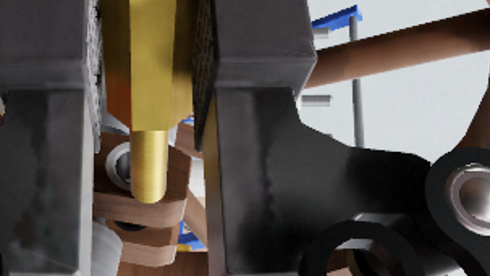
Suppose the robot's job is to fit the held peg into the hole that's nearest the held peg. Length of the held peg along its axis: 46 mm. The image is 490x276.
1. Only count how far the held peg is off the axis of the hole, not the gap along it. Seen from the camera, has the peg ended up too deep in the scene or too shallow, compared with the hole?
Too shallow
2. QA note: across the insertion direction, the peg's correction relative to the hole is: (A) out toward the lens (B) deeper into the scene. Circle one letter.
B
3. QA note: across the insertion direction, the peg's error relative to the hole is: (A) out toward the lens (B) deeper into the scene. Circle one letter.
A
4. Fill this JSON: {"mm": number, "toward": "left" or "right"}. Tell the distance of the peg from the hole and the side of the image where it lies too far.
{"mm": 2, "toward": "right"}
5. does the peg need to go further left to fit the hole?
yes
